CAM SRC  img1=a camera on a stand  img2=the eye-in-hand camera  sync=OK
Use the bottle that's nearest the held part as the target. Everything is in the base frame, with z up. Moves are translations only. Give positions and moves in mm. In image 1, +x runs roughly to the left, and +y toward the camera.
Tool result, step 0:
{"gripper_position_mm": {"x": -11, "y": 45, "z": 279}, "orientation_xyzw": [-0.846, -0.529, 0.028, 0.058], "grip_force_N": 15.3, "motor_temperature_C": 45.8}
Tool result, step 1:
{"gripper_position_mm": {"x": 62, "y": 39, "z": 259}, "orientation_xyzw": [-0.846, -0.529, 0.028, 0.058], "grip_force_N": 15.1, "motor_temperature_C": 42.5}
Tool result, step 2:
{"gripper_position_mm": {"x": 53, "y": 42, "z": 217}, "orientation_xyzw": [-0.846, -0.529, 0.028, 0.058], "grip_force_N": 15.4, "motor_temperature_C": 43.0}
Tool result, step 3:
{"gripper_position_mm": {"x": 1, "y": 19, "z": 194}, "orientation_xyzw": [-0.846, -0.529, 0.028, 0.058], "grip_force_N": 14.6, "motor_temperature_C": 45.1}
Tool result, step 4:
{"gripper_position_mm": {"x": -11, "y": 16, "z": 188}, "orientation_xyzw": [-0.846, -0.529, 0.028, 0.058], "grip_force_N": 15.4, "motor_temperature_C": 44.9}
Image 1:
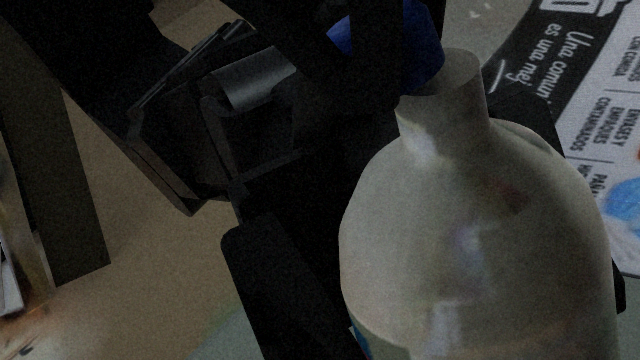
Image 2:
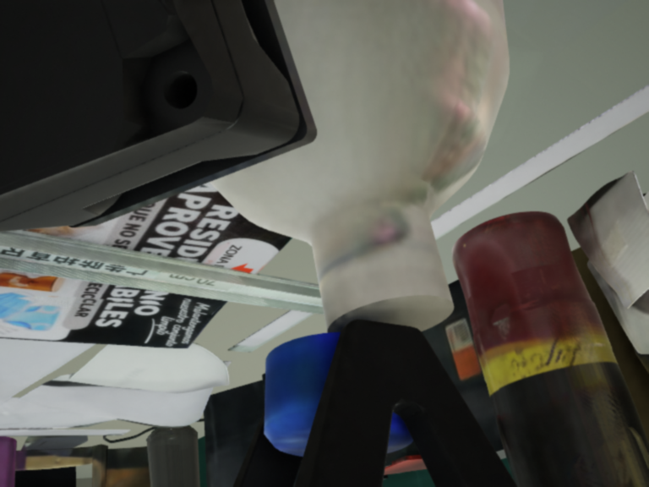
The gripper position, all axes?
{"x": -11, "y": 16, "z": 188}

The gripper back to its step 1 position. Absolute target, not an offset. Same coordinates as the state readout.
{"x": 62, "y": 39, "z": 259}

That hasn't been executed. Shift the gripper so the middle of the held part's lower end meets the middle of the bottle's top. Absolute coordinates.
{"x": -21, "y": 11, "z": 184}

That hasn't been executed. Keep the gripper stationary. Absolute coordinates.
{"x": -11, "y": 16, "z": 188}
